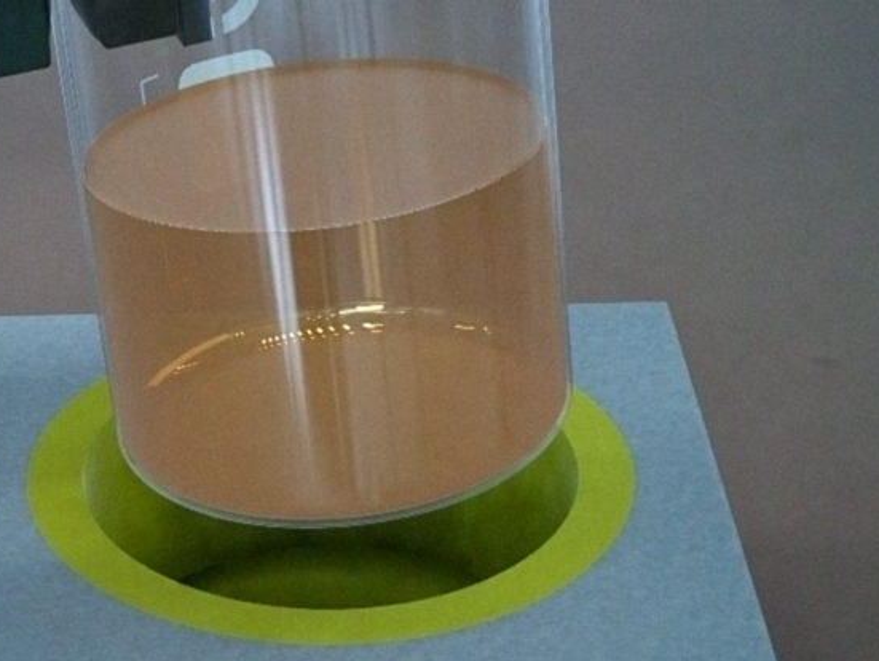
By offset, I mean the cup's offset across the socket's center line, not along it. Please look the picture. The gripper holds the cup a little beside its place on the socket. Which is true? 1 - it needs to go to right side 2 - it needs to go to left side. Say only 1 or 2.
2

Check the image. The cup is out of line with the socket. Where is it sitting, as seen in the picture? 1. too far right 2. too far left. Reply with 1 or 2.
1

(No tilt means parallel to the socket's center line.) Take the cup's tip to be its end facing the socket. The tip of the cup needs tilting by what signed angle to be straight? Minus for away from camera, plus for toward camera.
-4°

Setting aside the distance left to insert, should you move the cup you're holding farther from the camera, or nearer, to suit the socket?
Nearer

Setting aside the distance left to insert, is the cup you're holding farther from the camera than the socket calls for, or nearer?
Farther

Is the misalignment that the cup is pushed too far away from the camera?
Yes

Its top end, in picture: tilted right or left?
left

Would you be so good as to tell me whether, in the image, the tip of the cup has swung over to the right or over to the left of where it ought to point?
It has swung 6° over to the right.

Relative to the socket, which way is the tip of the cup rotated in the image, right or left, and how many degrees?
Right, 6 degrees
